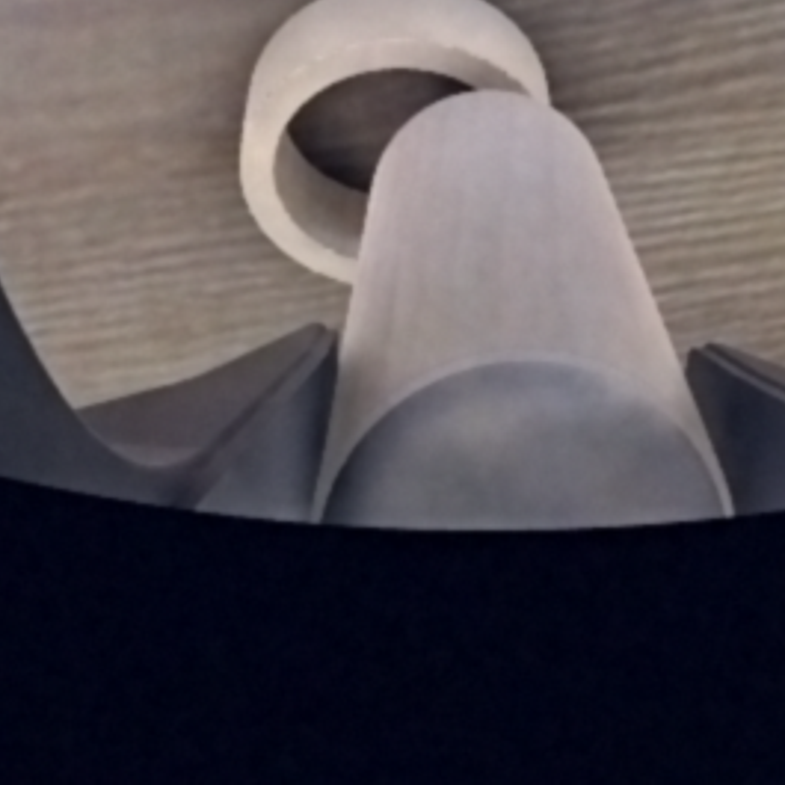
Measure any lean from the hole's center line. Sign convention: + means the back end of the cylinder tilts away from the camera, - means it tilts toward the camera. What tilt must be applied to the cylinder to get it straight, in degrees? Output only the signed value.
+24.0
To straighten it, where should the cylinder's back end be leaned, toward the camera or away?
It should be leaned away from the camera.
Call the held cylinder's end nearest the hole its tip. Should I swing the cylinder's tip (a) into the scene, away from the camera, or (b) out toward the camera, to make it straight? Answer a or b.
b
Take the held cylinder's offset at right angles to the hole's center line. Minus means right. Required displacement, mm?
11.6 mm
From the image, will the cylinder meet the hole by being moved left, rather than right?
Yes
